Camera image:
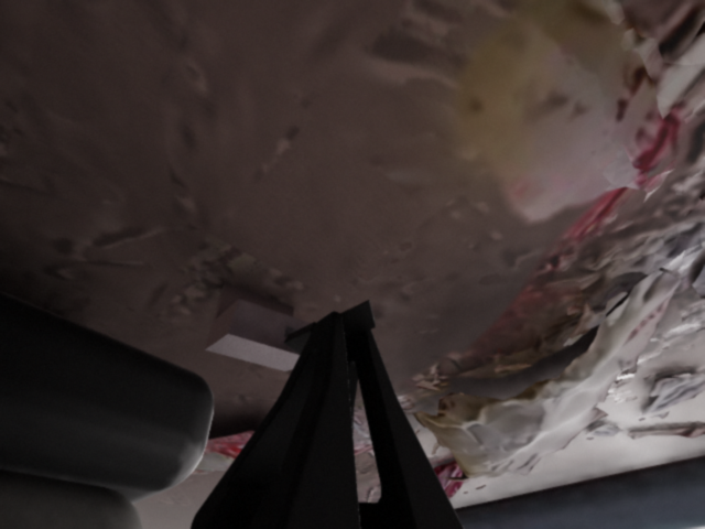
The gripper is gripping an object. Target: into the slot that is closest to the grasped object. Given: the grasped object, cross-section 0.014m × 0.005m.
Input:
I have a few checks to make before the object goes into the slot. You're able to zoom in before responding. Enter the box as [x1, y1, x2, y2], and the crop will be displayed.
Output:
[230, 290, 350, 410]
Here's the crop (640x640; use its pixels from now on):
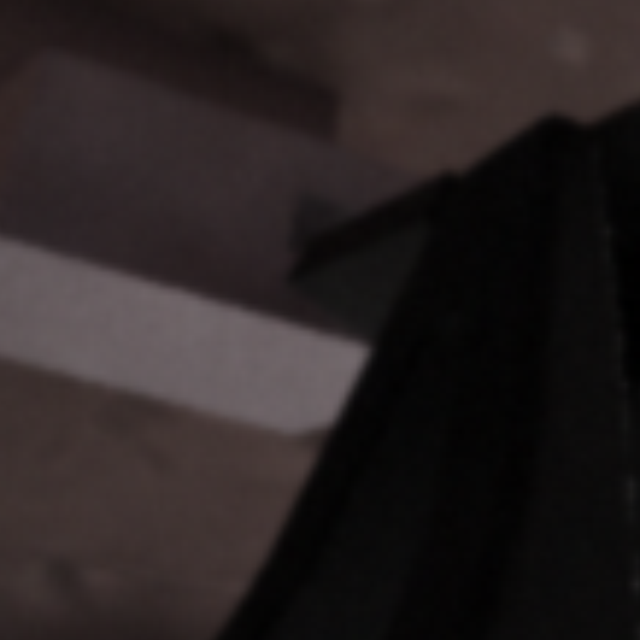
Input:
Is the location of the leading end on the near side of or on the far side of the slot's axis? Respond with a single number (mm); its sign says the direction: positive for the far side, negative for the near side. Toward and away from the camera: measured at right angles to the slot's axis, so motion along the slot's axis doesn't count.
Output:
-6.5
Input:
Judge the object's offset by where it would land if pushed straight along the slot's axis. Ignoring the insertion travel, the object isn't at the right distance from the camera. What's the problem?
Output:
It's too close to the camera.
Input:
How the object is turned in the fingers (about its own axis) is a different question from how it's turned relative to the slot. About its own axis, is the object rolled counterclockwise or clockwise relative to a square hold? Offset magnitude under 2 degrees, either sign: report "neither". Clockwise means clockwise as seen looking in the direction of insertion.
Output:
Clockwise
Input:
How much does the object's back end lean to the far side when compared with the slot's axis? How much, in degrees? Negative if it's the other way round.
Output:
-0.4
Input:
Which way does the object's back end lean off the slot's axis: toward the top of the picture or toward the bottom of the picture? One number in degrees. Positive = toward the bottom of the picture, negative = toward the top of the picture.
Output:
-0.8
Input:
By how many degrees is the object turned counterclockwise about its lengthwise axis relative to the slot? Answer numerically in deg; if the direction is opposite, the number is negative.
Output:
-16.6
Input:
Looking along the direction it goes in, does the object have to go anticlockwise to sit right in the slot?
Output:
Yes
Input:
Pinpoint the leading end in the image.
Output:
(352, 303)
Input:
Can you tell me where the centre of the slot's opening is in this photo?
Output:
(361, 242)
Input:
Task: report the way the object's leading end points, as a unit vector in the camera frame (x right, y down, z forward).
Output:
[-0.55, 0.36, 0.76]
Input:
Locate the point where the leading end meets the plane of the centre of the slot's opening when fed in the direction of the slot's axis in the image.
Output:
(323, 313)
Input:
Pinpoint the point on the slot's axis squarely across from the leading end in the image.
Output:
(390, 229)
